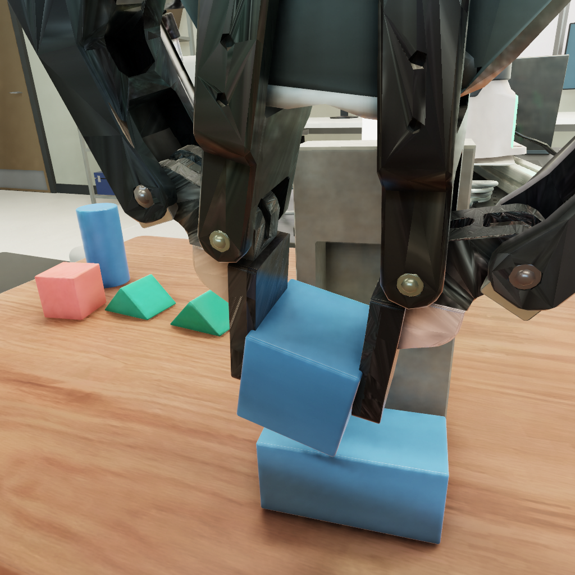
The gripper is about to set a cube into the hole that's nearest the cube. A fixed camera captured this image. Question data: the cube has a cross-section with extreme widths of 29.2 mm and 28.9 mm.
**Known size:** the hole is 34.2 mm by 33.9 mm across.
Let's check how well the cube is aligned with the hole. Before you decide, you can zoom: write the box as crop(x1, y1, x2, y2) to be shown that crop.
crop(180, 200, 460, 480)
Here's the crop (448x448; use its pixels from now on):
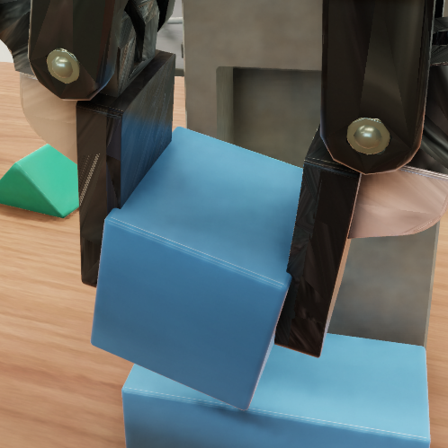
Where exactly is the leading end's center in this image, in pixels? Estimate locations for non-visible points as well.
[237, 211]
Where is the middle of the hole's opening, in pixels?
[289, 141]
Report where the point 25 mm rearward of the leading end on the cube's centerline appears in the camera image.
[189, 299]
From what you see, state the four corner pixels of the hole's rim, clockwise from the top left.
[215, 65], [371, 72], [362, 215], [218, 201]
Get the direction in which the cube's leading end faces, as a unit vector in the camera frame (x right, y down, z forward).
[0.38, -0.49, 0.79]
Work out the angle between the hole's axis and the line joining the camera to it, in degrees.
24°
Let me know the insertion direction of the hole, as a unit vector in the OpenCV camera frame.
[0.28, -0.37, 0.88]
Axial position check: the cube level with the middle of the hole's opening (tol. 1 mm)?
No
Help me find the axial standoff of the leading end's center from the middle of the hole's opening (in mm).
35.8 mm
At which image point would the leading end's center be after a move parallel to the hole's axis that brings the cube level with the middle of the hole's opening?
[269, 140]
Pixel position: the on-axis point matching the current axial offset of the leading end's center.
[262, 213]
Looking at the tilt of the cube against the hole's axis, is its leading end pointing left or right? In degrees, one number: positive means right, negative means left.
3
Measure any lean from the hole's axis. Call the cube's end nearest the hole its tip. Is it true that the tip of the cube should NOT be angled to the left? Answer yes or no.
no
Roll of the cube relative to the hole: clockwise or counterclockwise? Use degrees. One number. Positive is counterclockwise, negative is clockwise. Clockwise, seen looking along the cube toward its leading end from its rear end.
-14
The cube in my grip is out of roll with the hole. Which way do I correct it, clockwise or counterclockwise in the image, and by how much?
Counterclockwise, by 14°.
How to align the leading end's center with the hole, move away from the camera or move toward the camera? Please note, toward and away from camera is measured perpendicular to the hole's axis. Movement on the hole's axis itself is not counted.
Toward
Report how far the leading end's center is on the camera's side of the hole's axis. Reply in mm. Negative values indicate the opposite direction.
-1.7
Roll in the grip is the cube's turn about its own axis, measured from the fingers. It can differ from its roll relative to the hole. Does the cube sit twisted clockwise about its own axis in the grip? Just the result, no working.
Yes
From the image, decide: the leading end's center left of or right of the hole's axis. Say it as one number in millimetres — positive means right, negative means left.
-4.4
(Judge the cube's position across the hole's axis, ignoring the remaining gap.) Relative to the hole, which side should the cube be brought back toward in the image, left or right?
Right
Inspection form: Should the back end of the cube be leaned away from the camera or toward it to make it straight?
The back end should be leaned 10° toward the camera.
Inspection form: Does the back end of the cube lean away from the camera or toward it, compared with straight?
The back end leans 10° away from the camera.
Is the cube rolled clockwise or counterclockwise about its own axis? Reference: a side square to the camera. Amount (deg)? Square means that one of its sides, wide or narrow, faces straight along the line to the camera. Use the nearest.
Counterclockwise, 11°
